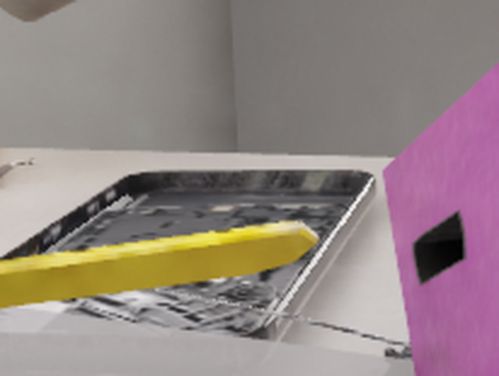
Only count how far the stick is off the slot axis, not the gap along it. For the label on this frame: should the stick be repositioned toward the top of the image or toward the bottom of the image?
Bottom

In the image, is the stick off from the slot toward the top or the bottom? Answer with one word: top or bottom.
top

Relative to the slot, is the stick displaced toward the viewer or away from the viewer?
Away from the viewer

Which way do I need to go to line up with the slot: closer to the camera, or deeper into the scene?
Closer to the camera.
